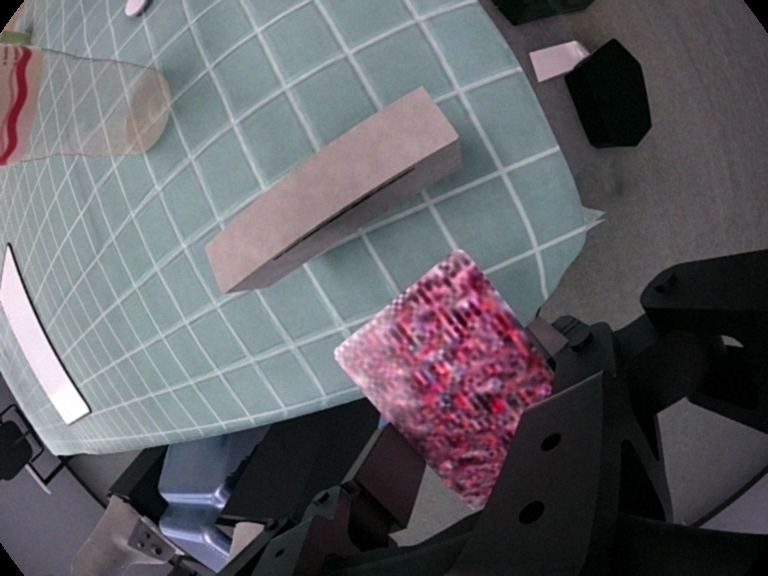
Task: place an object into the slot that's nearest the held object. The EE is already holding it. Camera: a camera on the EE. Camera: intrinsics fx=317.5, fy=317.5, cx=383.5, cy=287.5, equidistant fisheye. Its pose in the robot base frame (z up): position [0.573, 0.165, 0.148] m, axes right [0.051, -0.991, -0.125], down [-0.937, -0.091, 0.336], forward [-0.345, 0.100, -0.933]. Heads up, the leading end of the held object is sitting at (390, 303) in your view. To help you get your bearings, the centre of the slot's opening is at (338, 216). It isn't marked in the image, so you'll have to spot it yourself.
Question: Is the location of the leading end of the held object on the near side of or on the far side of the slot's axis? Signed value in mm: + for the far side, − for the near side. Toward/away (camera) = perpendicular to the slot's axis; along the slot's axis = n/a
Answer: 3

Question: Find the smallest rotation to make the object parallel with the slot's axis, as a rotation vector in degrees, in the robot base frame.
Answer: [-5, 1, -11]

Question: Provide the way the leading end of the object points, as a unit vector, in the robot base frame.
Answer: [0.67, 0.71, -0.24]

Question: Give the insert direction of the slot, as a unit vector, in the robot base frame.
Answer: [0.78, 0.55, -0.30]

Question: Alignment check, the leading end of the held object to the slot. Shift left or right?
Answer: Left

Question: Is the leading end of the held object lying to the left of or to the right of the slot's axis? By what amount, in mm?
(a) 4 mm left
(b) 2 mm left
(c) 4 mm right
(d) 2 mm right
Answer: d

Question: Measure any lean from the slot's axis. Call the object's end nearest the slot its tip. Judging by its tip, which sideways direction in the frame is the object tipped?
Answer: Left

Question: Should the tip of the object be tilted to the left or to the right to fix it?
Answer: The tip should be tilted to the right.
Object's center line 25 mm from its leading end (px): (439, 362)
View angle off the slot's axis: 71°
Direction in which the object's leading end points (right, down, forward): [-0.64, -0.77, 0.06]
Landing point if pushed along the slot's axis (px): (345, 216)
